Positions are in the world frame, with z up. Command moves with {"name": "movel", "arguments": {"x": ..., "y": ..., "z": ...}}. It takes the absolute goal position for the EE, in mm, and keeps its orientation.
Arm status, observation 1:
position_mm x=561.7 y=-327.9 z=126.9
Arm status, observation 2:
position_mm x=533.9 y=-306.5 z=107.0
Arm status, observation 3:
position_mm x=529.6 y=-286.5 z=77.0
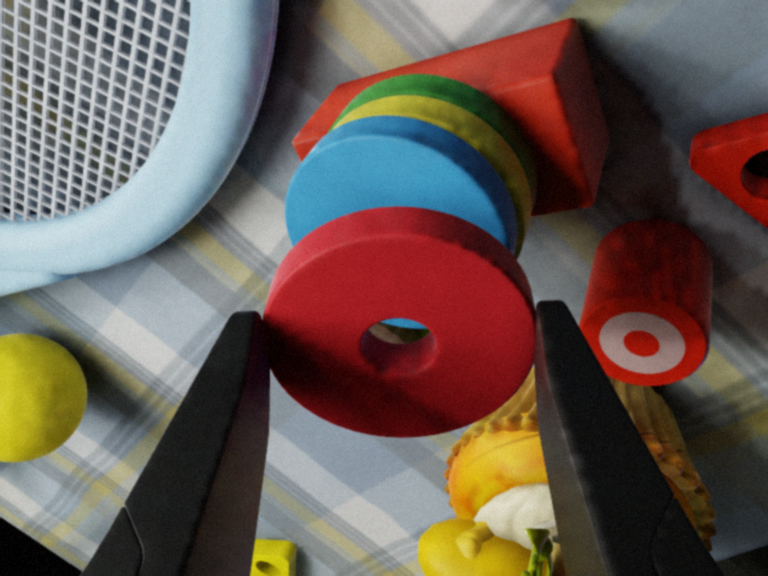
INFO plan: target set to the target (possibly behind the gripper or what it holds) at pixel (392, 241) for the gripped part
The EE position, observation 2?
x=533.9 y=-306.5 z=107.0

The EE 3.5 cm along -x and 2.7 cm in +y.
{"name": "movel", "arguments": {"x": 494.6, "y": -259.5, "z": 77.0}}

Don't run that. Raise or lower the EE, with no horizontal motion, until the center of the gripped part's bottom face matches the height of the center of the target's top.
{"name": "movel", "arguments": {"x": 529.6, "y": -286.5, "z": 58.4}}
